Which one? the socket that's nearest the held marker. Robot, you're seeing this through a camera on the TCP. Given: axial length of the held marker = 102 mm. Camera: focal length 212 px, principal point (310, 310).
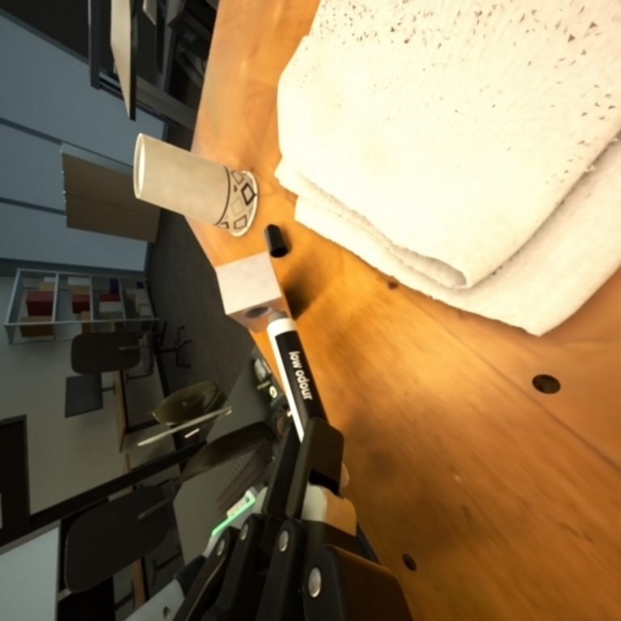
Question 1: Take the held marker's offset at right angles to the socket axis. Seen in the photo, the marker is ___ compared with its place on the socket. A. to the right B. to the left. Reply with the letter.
A

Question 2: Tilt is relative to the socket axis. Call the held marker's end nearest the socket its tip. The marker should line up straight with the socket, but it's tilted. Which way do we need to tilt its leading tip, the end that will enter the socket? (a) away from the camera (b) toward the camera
b

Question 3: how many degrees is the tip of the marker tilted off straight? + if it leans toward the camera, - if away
-6°
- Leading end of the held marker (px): (276, 310)
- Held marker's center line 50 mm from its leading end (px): (299, 383)
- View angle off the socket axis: 70 deg
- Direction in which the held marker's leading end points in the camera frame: [-0.34, -0.86, 0.37]
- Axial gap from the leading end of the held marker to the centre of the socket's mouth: 2.6 mm
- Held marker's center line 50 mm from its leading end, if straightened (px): (298, 383)
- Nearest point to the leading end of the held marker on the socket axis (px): (259, 316)
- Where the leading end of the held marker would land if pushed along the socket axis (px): (275, 306)
